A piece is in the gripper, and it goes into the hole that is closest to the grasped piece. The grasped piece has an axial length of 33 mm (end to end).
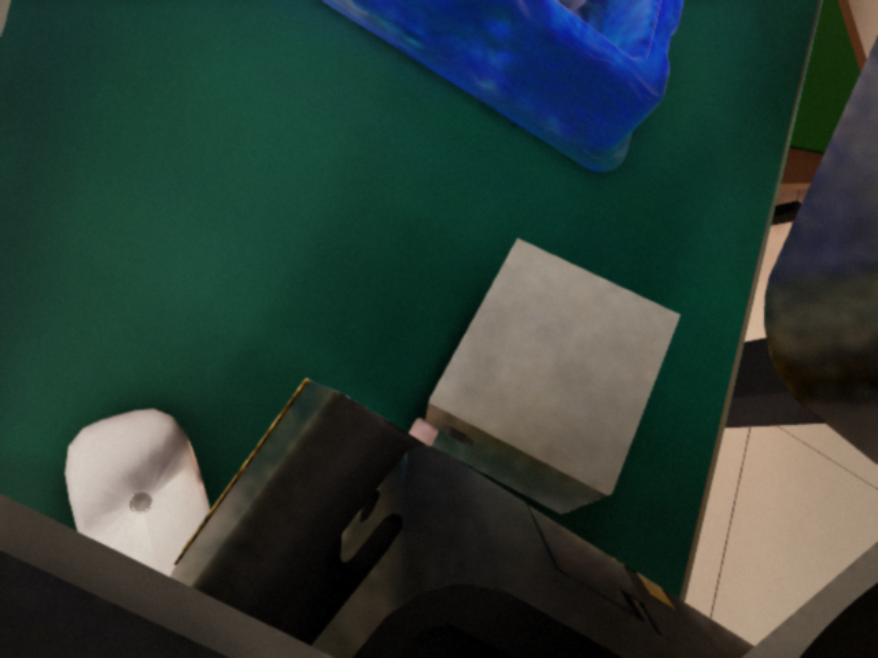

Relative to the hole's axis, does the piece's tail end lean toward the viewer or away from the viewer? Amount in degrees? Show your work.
If it were straight, the piece would be seen about 76° from end-on
It's seen about 80° from end-on
Its tail end leans 80 - 76 = 4° away from the viewer, so its leading end points toward the viewer
Final answer: Away, 4°
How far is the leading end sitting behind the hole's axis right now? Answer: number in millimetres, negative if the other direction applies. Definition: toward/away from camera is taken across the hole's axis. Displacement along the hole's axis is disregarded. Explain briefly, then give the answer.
Leading end at [428, 423], hole at [456, 434]
Gap along the axis ≈ 1.6 mm
Pushed straight in, it lands at [432, 417]
Its miss has a component of 4.0 px toward the viewer
Scale that way ≈ 1.18 px/mm
Offset = 4.0 / 1.18 = 3.4 mm
Final answer: -3.4
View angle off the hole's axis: 76°
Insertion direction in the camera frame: [0.46, -0.81, 0.38]
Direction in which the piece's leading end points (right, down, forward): [0.48, -0.82, 0.31]
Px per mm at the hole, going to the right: 4.7
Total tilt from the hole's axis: 4°
